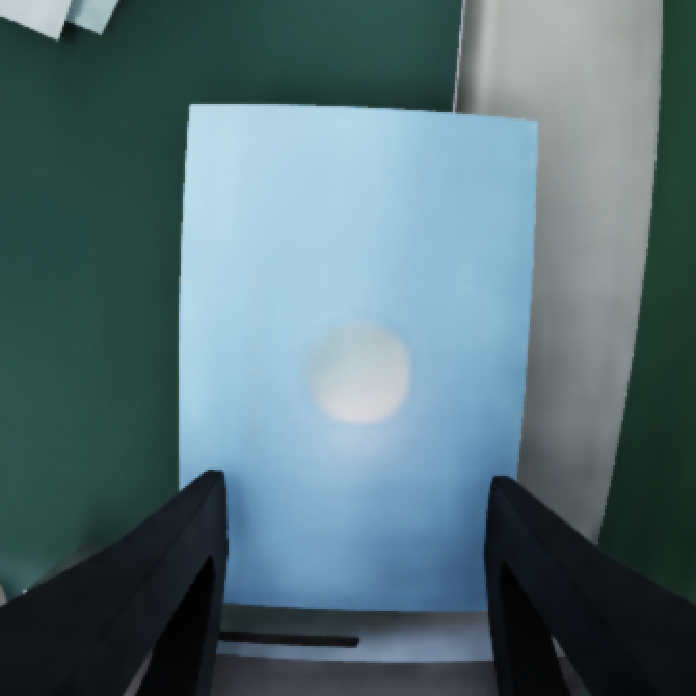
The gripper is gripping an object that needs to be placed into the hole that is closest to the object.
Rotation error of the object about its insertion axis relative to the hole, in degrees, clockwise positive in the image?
-7
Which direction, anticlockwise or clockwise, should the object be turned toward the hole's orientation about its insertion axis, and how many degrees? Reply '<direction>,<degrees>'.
clockwise,7
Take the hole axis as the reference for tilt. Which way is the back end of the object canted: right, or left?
It's canted right.
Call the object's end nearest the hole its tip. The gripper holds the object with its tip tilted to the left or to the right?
The tip is tilted to the left.
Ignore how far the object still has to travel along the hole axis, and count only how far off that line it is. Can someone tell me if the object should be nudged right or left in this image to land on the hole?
It should be nudged left.
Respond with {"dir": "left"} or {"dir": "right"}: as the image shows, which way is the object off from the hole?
{"dir": "right"}
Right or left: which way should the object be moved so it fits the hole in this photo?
left
